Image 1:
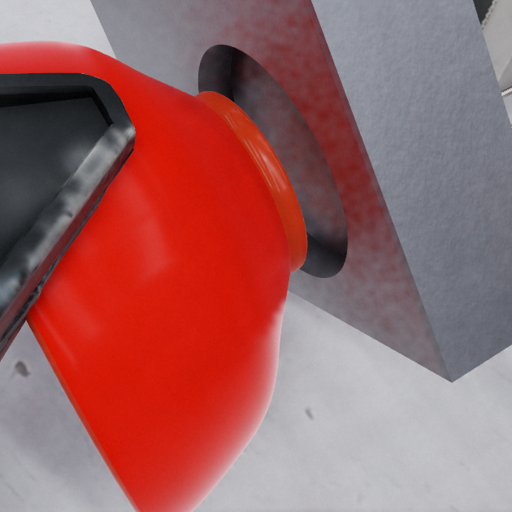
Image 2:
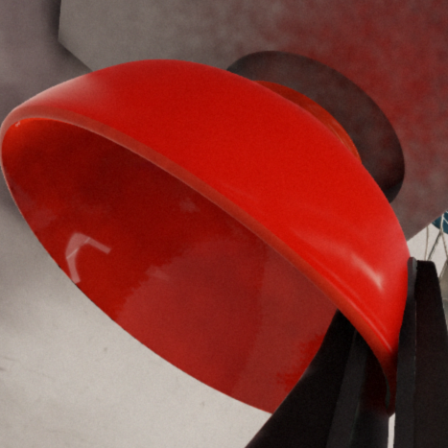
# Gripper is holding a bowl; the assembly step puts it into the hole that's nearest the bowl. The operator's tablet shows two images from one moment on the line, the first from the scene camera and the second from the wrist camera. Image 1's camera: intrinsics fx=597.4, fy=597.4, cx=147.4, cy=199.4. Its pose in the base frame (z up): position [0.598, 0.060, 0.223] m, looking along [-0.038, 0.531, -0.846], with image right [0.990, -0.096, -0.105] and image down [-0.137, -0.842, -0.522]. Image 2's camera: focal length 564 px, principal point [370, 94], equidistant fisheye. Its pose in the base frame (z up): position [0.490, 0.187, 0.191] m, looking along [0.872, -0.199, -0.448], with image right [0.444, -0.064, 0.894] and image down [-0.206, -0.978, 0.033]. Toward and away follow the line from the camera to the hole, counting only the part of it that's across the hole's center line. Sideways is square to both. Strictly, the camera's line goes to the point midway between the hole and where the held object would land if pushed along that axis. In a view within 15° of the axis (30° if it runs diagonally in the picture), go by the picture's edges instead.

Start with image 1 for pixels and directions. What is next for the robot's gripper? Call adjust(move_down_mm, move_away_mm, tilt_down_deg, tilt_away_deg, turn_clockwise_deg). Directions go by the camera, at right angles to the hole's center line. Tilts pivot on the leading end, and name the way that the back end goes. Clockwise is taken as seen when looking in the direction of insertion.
adjust(-1.7, -3.6, 0, 0, 0)
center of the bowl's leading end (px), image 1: [248, 180]
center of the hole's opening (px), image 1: [263, 165]
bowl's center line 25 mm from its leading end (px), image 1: [160, 227]
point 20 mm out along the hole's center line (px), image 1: [192, 202]
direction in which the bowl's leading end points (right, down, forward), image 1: [0.87, -0.45, 0.18]
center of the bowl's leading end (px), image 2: [286, 149]
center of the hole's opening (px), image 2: [304, 142]
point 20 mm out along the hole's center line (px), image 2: [270, 188]
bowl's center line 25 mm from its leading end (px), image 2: [241, 209]
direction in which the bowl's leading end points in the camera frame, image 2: [0.38, -0.57, 0.73]
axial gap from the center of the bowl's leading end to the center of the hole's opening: 4 mm
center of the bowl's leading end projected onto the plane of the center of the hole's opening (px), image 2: [293, 140]
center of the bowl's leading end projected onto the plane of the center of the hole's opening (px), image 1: [261, 173]
